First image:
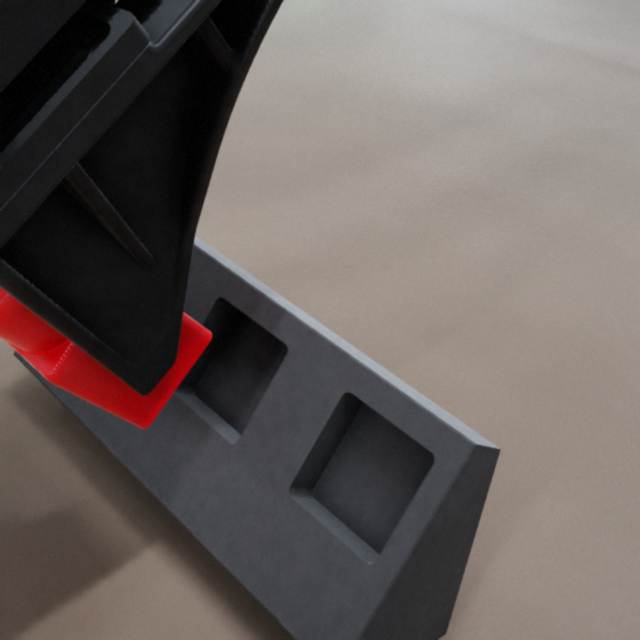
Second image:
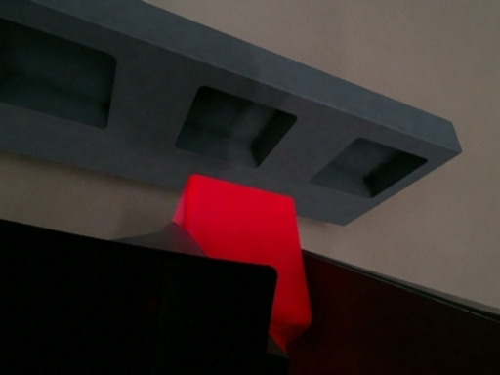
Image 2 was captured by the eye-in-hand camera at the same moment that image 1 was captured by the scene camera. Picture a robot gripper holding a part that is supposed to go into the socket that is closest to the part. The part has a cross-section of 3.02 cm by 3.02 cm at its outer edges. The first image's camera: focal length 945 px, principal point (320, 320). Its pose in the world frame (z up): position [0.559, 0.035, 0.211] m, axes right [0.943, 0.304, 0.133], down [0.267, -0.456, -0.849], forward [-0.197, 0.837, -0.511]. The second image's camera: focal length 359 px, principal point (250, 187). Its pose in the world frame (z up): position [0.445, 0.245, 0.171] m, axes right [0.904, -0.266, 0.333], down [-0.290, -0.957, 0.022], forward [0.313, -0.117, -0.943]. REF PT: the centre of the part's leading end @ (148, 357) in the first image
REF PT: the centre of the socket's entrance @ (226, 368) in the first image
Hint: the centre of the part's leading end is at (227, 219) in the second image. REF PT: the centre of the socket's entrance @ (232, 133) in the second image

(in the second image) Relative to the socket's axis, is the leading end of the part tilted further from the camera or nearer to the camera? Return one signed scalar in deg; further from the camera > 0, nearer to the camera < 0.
+13

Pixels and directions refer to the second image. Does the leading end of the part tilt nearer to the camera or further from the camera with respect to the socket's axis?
Further

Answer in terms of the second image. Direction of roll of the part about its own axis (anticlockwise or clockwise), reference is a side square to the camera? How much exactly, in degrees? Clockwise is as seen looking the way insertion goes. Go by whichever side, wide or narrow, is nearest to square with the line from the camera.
19° clockwise

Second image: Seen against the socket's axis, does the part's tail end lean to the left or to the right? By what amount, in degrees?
2° right

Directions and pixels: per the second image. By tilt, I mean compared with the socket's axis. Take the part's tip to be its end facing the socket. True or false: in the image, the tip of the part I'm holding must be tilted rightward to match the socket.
True

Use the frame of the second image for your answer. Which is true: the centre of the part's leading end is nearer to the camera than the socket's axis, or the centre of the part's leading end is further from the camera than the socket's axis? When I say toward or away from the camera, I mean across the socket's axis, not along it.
Further

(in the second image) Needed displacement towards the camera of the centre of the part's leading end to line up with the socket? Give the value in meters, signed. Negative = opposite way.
+0.0018

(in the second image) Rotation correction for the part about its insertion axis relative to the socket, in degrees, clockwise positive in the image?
+2

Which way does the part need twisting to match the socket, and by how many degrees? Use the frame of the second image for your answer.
Clockwise, 2°
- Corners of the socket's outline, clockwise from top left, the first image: (219, 294), (290, 347), (234, 447), (168, 388)
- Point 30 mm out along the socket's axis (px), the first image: (154, 351)
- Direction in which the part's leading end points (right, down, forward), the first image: [0.47, 0.40, 0.79]
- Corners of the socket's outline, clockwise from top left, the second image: (200, 83), (299, 116), (256, 169), (173, 147)
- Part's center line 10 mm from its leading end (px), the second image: (226, 247)
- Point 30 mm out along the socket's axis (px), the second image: (228, 212)
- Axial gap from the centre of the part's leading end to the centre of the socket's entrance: 0.0313 m
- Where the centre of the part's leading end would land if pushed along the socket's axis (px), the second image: (231, 136)
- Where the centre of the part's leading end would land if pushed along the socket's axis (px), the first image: (224, 374)
